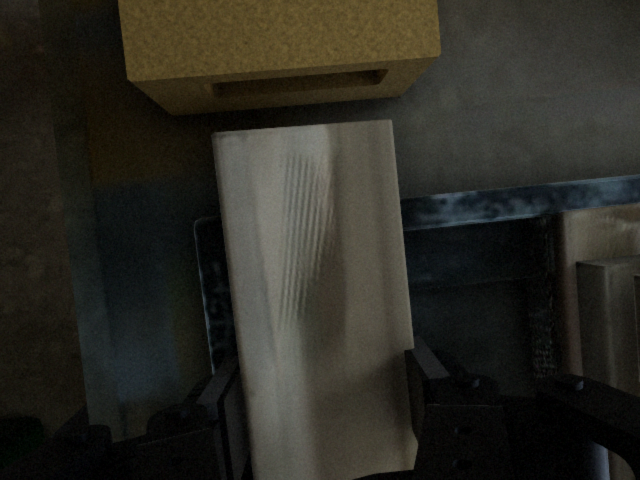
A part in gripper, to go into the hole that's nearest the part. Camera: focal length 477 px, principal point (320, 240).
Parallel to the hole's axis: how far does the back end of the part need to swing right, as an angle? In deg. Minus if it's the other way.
-1
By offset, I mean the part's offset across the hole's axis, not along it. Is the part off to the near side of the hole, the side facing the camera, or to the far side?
near
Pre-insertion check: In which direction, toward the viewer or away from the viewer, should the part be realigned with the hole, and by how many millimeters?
Away from the viewer, 6 mm
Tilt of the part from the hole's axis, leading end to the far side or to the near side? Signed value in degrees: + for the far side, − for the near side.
0
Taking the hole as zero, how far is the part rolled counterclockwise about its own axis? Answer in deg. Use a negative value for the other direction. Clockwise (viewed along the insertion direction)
-7
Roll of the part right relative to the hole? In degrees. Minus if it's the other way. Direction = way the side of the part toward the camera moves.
7
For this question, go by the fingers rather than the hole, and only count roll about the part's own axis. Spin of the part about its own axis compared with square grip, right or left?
right
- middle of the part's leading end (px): (301, 130)
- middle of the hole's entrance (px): (297, 84)
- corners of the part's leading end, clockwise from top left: (210, 132), (393, 118), (377, 128), (212, 141)
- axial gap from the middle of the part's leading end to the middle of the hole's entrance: 14 mm
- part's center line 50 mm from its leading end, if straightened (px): (319, 314)
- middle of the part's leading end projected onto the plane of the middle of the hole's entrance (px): (296, 78)
